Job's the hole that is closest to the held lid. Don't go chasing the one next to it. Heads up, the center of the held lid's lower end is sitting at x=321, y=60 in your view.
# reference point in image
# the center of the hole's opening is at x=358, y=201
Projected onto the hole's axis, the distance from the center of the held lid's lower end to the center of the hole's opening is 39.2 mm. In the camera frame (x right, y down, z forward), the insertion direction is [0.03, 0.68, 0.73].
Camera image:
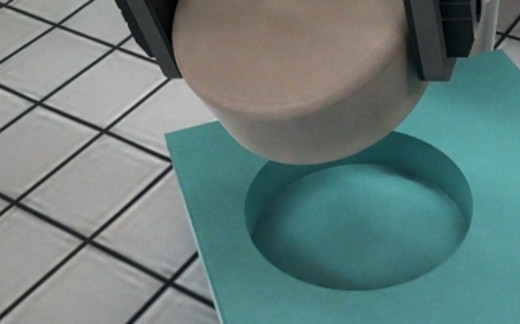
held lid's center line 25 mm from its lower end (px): x=289, y=1
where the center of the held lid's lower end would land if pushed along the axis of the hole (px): x=330, y=167
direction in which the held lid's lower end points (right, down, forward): [0.28, 0.37, 0.88]
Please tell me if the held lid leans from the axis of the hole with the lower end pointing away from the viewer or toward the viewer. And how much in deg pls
away, 19.1°
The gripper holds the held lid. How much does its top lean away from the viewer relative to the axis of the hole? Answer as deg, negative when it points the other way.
-19.1
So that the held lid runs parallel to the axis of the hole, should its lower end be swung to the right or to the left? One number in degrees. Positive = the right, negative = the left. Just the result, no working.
-15.2
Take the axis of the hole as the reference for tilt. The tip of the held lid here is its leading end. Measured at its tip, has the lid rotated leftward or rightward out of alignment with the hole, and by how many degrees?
Rightward, 15.2°
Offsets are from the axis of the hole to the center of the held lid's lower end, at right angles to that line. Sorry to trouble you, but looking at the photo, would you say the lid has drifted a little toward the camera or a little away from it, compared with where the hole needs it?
away
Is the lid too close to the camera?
No.
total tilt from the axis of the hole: 24.2°
